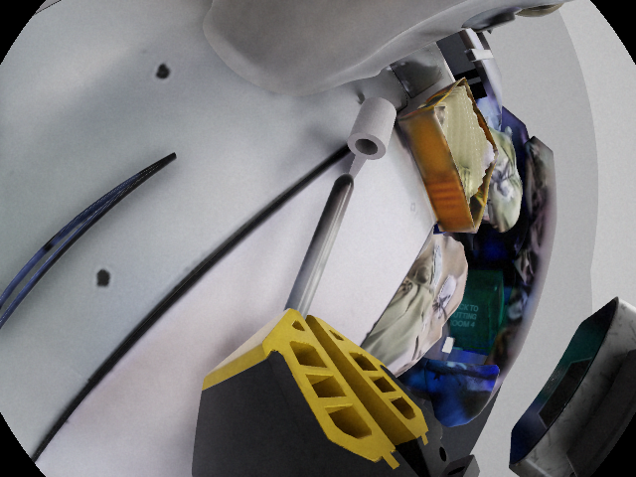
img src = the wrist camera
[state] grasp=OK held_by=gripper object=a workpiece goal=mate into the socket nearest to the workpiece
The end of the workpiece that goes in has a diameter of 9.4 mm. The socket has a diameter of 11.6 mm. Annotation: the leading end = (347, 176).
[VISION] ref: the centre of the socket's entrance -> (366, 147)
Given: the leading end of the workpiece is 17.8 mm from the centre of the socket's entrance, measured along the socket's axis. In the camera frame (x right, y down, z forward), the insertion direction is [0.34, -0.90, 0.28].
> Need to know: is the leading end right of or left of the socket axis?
left
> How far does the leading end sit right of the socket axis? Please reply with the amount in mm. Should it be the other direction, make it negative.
-3.7
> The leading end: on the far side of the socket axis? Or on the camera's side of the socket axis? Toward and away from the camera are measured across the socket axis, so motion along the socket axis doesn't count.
far side
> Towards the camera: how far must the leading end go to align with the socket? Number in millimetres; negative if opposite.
+3.7
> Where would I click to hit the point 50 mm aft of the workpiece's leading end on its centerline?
(308, 278)
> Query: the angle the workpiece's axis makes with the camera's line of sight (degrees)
59°
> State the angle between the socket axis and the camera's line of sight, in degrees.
50°
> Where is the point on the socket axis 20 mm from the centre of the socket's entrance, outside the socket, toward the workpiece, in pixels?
(355, 179)
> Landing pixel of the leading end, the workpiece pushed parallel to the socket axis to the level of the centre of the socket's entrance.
(357, 148)
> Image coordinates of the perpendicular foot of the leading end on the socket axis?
(356, 175)
